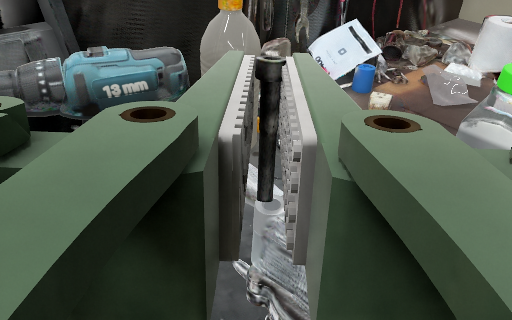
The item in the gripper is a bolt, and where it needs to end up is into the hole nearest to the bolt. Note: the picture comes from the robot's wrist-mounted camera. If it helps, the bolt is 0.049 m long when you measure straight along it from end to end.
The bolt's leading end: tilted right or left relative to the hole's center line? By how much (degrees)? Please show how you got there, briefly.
Leading end at (264, 200)
30 mm back along its center line: (268, 120)
If it were straight, that would be at (269, 123)
The difference has a component of 1.4 px left
At about 3.32 px/mm, that's 1.4 / 3.32 = 0.4 mm
Its upper end leans asin(0.4 / 30) = 1° that way, so its leading end points right
=> 1° right

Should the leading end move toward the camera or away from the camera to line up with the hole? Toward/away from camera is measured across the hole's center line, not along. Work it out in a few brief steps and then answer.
Leading end at (264, 200), hole at (271, 203)
Gap along the axis ≈ 3.6 mm
Pushed straight in, it lands at (264, 208)
Its miss has a component of 5.4 px toward the camera
Scale that way ≈ 1.88 px/mm
Offset = 5.4 / 1.88 = 2.9 mm
=> Away
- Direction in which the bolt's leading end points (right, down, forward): [-0.03, 0.86, 0.51]
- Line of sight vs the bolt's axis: 54°
